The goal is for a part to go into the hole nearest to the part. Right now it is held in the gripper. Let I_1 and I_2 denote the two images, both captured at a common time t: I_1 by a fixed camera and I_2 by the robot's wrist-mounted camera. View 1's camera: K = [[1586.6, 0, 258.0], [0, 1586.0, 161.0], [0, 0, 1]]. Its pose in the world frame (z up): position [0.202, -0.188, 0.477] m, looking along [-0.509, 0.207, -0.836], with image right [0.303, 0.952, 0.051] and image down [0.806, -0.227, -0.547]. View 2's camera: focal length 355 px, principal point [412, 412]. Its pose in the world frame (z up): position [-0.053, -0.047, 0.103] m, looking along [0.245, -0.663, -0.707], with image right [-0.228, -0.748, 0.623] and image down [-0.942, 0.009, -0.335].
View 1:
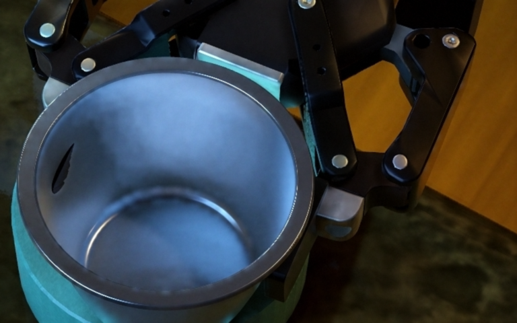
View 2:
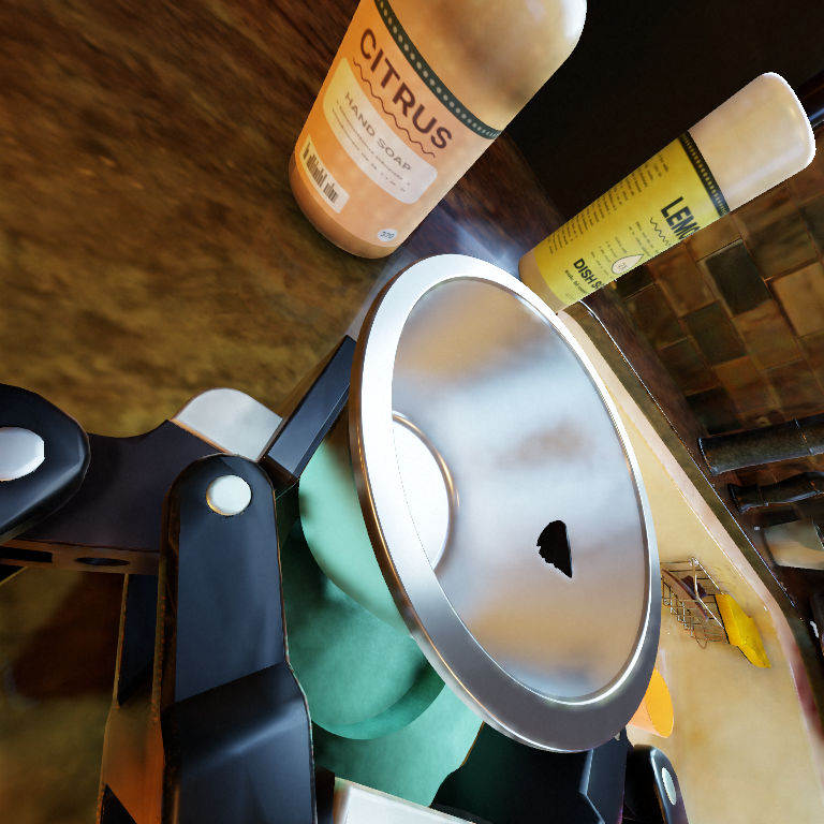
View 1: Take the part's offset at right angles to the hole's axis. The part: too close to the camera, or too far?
Too close
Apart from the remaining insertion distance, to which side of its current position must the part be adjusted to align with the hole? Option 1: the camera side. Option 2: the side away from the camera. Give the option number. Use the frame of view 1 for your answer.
2
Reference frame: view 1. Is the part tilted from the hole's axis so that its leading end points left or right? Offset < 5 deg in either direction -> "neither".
neither
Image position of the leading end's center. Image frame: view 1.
[166, 267]
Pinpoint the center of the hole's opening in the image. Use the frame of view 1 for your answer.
[163, 205]
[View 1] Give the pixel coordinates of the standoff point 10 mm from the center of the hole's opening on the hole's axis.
[163, 189]
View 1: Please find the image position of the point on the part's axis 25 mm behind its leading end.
[166, 229]
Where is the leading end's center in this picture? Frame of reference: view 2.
[387, 497]
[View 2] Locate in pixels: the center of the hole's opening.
[388, 585]
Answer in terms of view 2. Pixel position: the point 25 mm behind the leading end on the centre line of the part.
[441, 482]
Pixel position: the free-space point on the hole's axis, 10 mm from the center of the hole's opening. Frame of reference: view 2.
[409, 586]
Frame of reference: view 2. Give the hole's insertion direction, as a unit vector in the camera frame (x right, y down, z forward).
[-0.62, 0.33, 0.71]
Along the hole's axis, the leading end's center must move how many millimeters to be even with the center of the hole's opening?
0.4 mm
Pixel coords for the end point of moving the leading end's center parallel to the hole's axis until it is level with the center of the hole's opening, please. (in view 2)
[386, 498]
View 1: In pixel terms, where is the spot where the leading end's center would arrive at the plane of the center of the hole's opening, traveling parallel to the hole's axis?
[166, 268]
